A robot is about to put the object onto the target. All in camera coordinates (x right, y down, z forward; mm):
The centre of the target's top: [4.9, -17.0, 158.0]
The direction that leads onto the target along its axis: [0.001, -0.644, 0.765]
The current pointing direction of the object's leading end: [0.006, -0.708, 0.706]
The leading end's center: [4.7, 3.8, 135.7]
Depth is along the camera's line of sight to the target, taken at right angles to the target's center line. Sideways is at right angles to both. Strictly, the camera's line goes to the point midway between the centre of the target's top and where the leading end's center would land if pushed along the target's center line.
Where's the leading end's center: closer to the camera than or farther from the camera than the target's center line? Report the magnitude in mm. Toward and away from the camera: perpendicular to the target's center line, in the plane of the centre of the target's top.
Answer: farther, 1.5 mm

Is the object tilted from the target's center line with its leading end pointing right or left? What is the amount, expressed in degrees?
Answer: right, 0.5 degrees

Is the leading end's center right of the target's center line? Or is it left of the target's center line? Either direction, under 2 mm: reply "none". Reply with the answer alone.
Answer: none

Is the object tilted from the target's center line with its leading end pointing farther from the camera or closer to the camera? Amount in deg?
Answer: closer, 5.0 degrees
